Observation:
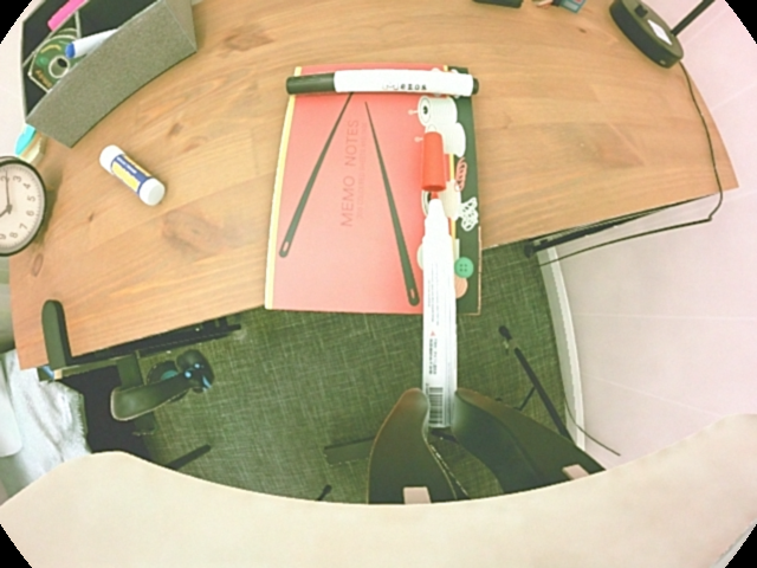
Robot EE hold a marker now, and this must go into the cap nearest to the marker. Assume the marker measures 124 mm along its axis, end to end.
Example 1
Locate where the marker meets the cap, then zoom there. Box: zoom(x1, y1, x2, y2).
zoom(370, 170, 490, 290)
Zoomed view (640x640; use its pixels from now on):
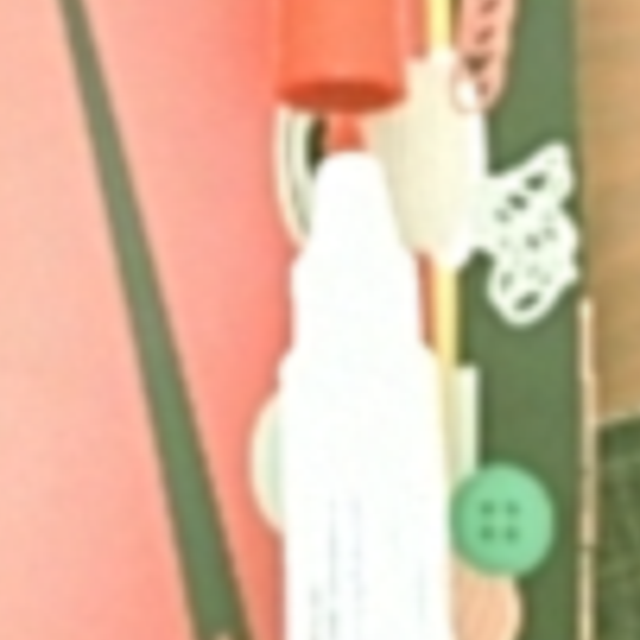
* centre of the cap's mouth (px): (340, 96)
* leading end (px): (345, 125)
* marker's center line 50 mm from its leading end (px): (365, 566)
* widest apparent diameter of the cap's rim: 112 px
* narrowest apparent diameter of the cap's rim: 36 px
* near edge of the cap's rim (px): (340, 77)
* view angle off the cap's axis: 71°
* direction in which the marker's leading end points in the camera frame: [0.03, -0.96, 0.29]
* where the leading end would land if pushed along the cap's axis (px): (345, 90)
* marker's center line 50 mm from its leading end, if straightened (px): (341, 589)
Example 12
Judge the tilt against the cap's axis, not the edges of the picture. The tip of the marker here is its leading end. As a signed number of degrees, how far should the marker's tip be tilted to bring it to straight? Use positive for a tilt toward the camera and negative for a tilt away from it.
+15°
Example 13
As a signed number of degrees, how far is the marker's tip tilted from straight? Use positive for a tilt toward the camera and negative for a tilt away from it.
-15°
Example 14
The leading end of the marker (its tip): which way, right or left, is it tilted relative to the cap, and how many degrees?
Left, 3°
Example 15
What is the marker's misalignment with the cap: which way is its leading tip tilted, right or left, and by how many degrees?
Left, 3 degrees
